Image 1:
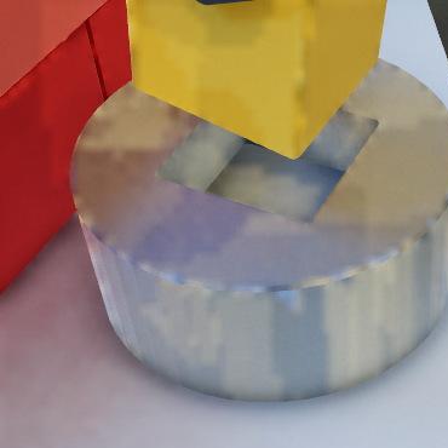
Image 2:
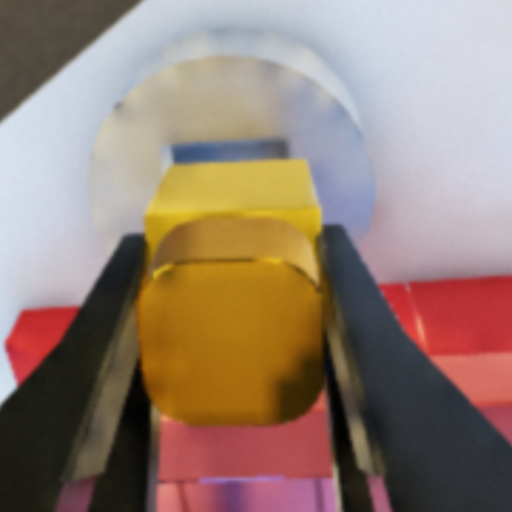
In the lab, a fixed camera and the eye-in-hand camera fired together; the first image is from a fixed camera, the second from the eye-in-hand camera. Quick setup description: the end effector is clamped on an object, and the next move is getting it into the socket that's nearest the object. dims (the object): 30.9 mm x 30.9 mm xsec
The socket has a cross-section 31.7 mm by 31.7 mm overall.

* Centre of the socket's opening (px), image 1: (270, 147)
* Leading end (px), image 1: (260, 72)
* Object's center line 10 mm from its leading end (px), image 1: (262, 26)
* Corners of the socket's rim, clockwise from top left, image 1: (237, 81), (381, 121), (309, 224), (151, 176)
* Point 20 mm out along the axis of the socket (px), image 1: (261, 59)
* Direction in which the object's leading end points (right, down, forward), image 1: [-0.19, 0.62, 0.76]
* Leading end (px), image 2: (240, 227)
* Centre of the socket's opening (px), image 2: (228, 199)
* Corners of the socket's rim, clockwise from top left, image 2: (158, 145), (287, 135), (295, 250), (175, 256)
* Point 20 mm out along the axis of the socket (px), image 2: (223, 236)
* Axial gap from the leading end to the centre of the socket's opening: 20 mm
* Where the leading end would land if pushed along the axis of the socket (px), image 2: (243, 190)
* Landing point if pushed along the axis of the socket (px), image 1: (270, 162)
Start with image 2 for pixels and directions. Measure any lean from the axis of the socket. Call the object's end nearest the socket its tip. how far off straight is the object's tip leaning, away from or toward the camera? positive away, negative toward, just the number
+9°
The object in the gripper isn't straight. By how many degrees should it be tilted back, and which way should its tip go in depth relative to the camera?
9°, tip toward the camera
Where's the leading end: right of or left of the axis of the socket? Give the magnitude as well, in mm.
Right, 3 mm
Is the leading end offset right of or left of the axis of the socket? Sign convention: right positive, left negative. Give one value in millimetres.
3
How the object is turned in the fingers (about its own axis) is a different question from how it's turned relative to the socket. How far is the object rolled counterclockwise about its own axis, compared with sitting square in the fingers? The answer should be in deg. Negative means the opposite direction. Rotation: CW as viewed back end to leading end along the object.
-1
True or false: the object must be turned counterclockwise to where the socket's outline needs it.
True
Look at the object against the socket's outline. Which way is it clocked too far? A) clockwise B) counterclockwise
A
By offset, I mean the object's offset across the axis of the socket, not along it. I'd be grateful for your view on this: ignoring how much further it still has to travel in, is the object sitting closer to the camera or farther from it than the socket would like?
closer
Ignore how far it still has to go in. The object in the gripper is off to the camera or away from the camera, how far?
To the camera, 3 mm.
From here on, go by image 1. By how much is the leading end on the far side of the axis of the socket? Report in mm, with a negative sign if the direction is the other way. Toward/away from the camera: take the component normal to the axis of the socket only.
-4
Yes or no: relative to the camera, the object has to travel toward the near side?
No
